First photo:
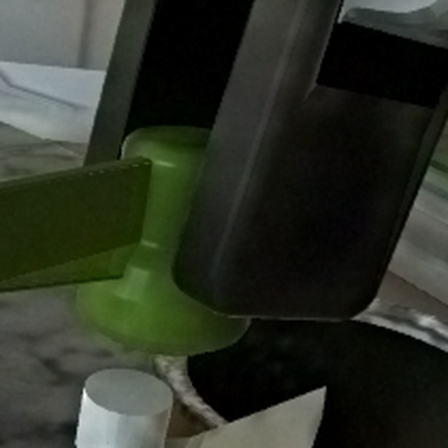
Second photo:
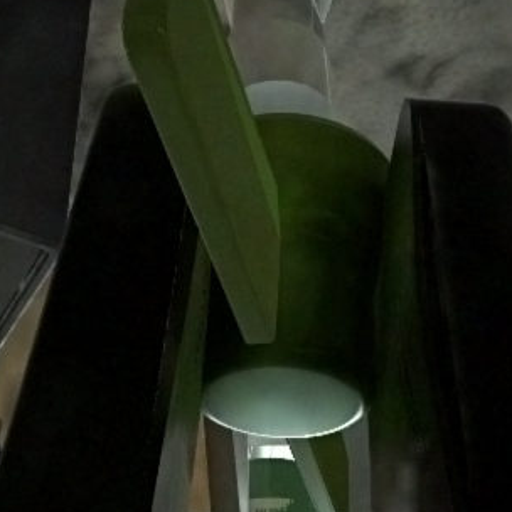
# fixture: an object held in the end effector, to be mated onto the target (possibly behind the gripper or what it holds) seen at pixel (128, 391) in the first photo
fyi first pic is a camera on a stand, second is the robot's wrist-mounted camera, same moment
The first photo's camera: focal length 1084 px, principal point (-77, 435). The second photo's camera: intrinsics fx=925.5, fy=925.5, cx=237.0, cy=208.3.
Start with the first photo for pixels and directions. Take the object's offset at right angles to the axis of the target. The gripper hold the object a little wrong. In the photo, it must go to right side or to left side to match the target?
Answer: Left side

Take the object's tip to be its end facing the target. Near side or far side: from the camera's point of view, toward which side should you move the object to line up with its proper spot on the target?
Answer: Near side

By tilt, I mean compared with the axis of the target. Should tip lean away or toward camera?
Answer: away

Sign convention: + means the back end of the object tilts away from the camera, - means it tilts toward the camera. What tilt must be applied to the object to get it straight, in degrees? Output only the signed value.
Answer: -4.5
